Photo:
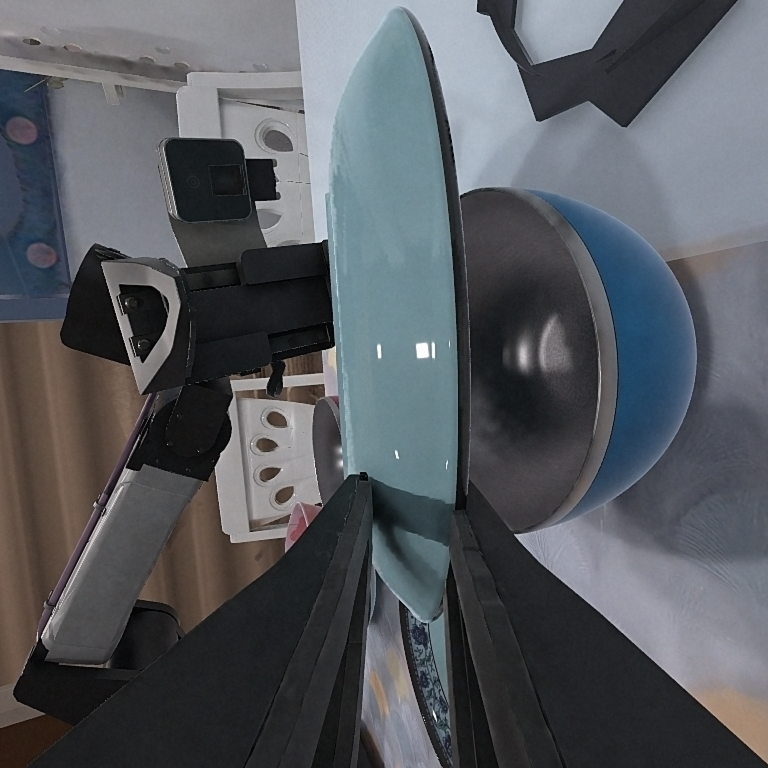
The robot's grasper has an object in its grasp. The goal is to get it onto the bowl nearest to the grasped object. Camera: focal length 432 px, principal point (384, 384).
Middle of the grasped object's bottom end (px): (393, 338)
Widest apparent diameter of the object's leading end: 613 px
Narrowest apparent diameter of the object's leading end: 101 px
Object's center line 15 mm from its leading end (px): (352, 340)
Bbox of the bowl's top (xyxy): [397, 187, 601, 535]
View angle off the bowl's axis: 57.7 degrees
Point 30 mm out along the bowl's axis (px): (390, 372)
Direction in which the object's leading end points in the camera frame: [0.99, -0.07, 0.11]
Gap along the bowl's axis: 25.3 mm
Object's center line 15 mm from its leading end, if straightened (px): (354, 340)
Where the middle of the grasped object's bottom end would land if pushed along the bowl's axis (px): (454, 334)
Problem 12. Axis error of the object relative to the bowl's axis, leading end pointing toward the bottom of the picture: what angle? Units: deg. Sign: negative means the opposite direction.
0.9
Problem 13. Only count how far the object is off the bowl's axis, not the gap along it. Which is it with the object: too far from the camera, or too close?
Too far from the camera, 5.3 mm.
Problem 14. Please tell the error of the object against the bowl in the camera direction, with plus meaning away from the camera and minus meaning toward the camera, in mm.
+5.3 mm
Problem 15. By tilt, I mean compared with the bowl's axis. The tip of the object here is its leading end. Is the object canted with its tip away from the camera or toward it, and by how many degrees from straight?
Tip toward the camera, 15.6°
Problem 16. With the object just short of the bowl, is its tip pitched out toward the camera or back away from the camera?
Out toward the camera
